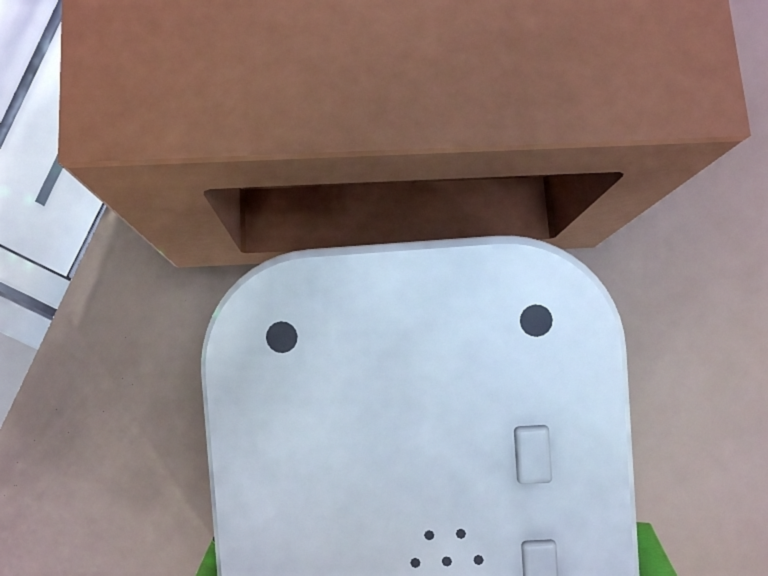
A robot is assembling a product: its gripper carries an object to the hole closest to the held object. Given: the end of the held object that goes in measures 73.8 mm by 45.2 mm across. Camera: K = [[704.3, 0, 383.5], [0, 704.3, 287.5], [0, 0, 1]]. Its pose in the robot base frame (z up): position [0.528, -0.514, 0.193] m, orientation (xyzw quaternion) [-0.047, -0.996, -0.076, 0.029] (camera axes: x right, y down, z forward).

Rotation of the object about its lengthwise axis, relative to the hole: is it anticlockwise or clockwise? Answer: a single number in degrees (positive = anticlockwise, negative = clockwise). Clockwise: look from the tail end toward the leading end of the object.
7

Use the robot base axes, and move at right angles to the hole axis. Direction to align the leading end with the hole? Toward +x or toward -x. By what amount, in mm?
-x, 1.2 mm

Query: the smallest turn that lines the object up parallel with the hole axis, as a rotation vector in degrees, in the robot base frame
[13, 0, -1]

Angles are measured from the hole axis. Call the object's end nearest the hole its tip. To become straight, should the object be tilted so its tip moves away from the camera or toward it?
It should be tilted so its tip moves away from the camera.

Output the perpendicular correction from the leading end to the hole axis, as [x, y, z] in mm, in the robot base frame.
[-1.2, 1.2, -3.3]

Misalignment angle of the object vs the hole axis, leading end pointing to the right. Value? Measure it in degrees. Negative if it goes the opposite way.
0

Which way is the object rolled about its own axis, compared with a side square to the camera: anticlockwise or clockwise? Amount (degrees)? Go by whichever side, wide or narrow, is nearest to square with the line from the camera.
anticlockwise, 1 degree

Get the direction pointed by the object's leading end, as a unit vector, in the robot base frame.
[-0.03, -0.99, -0.12]

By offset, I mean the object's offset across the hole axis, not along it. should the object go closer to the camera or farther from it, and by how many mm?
farther from the camera, 3.6 mm

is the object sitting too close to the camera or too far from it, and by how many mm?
too close to the camera, 3.6 mm
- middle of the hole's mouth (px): (407, 218)
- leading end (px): (404, 244)
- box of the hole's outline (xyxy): [200, 171, 628, 253]
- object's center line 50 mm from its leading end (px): (421, 487)
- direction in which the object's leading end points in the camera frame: [-0.07, -1.00, -0.04]
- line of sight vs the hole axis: 74 degrees
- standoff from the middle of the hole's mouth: 6.6 mm
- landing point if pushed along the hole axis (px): (402, 213)
